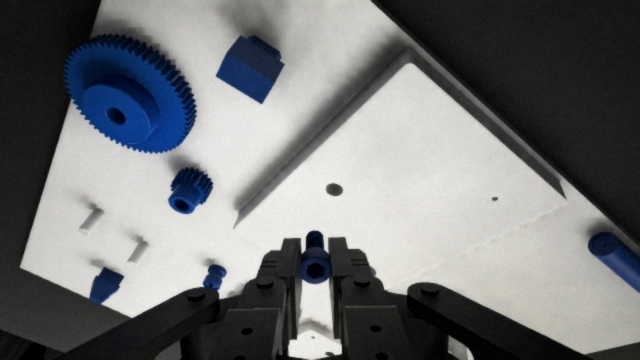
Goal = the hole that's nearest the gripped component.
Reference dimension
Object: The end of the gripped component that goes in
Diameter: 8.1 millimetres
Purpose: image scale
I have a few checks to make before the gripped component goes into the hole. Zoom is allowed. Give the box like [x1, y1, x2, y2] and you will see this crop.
[230, 160, 400, 330]
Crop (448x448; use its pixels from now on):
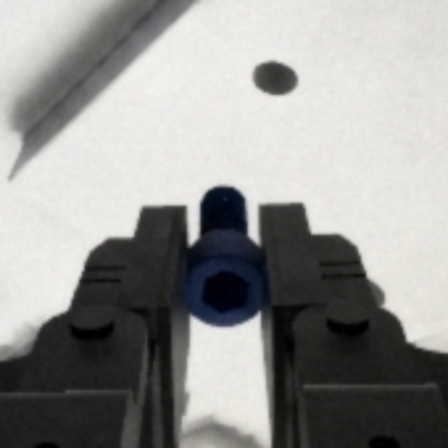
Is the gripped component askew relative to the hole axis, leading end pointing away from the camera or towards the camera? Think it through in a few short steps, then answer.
If it were straight, the gripped component would be seen about 52° from end-on
It's seen about 27° from end-on
Its rear end leans 52 - 27 = 25° towards the camera, so its leading end points away from the camera
So: Away
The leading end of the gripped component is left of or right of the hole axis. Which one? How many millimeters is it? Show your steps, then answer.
Leading end at [223, 205], hole at [274, 78]
Gap along the axis ≈ 32.8 mm
Pushed straight in, it lands at [252, 76]
Its miss has a component of 21.8 px left
Scale that way ≈ 5.06 px/mm
Offset = 21.8 / 5.06 = 4.3 mm
So: Left, 4.3 mm
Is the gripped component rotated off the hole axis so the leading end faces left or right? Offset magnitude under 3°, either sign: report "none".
Left
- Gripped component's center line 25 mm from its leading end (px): [224, 281]
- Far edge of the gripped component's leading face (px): [220, 226]
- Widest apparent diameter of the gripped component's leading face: 46 px
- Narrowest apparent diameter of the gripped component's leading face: 42 px
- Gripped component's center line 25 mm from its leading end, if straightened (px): [194, 329]
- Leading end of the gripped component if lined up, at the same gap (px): [247, 209]
